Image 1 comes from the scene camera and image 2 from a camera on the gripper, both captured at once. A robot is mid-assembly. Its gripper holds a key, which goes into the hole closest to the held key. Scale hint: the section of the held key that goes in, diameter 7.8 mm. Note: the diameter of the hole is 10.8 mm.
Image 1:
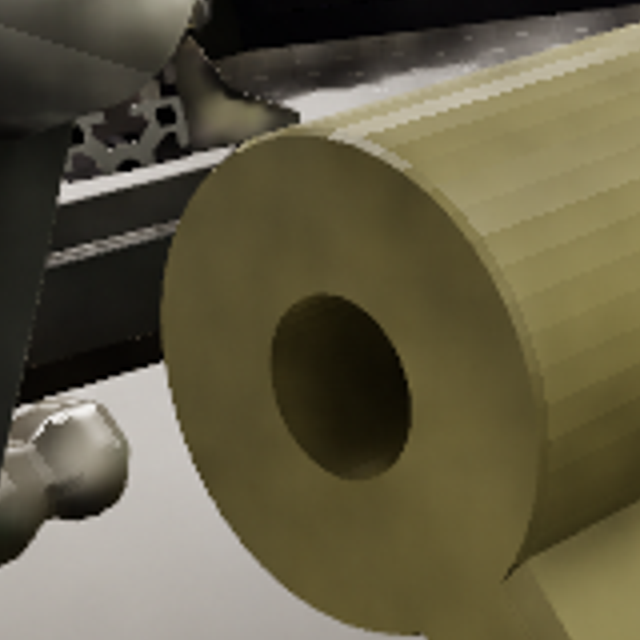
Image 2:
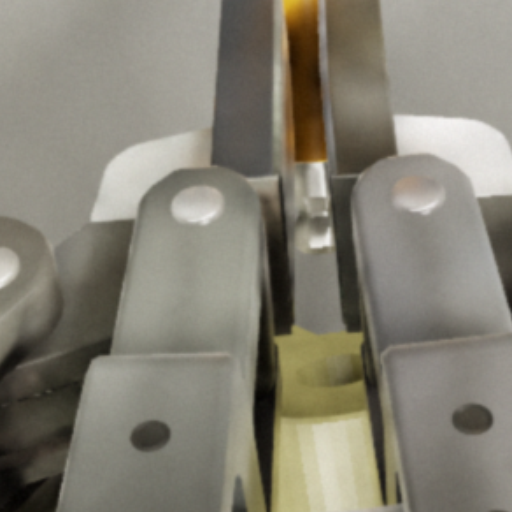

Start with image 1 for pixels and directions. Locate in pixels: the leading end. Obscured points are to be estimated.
(103, 441)

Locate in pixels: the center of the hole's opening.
(339, 387)

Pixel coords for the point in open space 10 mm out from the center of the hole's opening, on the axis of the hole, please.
(204, 443)

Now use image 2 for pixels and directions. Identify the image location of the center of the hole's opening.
(337, 370)

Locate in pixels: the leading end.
(320, 251)

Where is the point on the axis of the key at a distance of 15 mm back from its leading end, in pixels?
(311, 128)

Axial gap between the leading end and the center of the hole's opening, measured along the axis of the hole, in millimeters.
16 mm

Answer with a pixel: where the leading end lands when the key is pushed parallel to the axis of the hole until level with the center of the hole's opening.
(341, 375)

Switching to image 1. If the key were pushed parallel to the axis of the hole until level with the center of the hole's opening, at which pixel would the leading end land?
(325, 352)

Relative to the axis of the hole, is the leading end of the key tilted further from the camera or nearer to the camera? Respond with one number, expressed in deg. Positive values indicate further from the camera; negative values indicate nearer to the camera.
-6

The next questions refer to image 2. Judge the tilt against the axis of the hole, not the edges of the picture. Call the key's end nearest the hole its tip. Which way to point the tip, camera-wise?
Away from the camera.

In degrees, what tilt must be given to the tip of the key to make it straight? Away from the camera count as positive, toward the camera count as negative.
+6°
